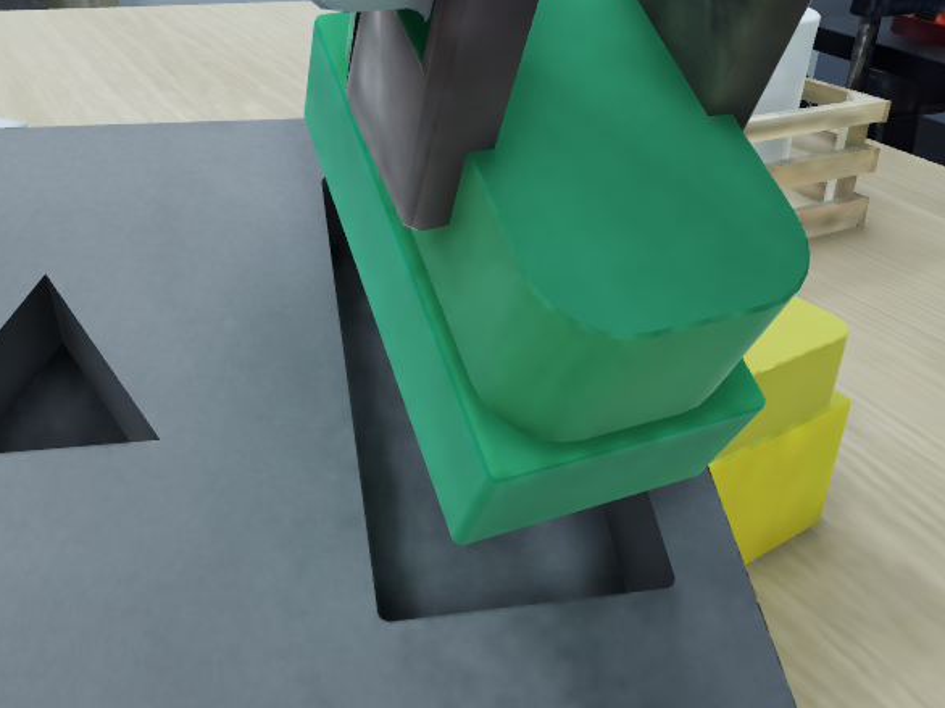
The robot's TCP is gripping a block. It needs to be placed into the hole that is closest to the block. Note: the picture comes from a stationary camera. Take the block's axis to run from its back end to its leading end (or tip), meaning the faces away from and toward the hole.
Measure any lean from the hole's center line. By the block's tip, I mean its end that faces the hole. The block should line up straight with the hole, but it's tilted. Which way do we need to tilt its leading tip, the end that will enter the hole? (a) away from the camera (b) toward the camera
b
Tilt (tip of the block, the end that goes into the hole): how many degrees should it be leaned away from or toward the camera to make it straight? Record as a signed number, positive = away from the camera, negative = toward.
-4°
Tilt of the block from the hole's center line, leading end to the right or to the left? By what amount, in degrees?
left, 4°
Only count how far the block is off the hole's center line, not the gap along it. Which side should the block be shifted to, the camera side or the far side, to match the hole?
The camera side, 3 mm.
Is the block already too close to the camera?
No
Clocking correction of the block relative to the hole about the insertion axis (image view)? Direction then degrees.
CW 10 deg
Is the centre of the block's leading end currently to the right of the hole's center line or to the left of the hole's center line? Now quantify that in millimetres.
left, 2 mm
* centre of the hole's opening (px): (475, 354)
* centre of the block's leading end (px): (484, 275)
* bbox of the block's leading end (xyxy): [301, 80, 705, 547]
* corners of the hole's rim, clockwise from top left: (320, 175), (543, 166), (678, 587), (378, 623)
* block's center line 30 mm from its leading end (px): (544, 121)
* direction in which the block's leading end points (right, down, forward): [-0.15, 0.60, 0.79]
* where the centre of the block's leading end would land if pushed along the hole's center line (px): (469, 331)
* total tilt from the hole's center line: 5°
